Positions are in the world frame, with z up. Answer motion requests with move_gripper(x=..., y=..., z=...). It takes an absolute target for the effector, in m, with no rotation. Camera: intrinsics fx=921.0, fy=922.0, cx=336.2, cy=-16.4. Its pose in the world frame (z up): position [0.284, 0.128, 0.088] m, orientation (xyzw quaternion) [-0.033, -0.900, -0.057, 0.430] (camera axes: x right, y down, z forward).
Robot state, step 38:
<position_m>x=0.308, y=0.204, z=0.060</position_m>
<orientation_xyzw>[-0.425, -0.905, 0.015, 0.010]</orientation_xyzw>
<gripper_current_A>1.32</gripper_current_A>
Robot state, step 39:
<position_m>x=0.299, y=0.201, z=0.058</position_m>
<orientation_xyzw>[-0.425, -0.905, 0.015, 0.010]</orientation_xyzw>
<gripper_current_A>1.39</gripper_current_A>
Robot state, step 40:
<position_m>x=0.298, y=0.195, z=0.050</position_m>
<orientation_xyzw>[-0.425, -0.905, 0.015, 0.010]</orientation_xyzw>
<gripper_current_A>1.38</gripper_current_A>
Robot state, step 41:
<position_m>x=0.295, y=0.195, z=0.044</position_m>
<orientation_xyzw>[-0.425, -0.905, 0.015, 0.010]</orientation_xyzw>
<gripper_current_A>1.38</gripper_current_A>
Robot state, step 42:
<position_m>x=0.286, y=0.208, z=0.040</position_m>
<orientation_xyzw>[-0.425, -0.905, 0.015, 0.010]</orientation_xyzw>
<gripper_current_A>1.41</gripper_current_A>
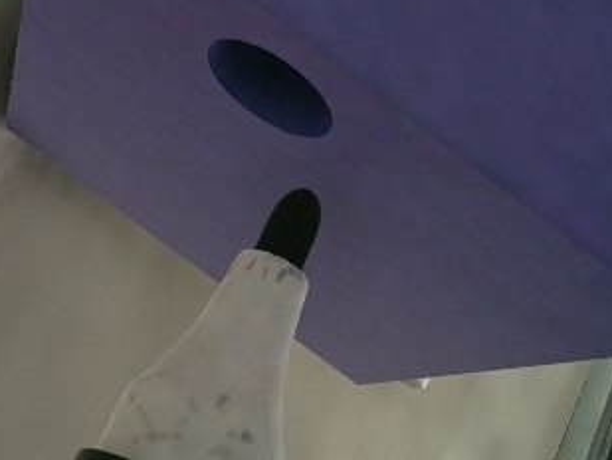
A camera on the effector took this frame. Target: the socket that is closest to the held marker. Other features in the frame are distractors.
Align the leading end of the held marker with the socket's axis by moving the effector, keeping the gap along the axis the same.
move_gripper(x=0.291, y=0.202, z=0.036)
